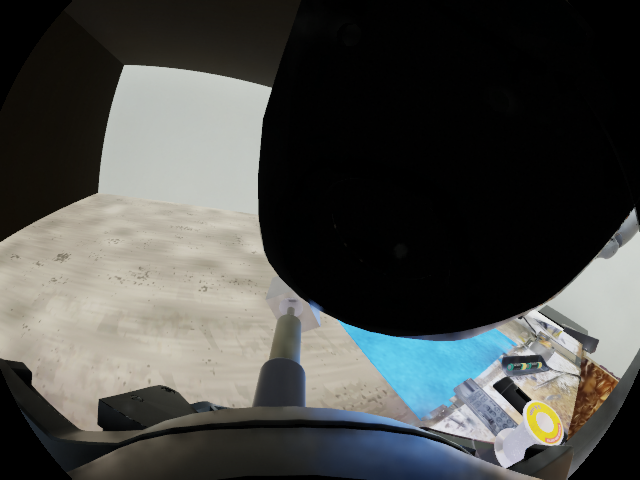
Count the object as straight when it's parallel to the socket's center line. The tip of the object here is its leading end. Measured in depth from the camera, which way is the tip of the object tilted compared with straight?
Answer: Away from the camera
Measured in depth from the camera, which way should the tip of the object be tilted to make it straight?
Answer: Toward the camera
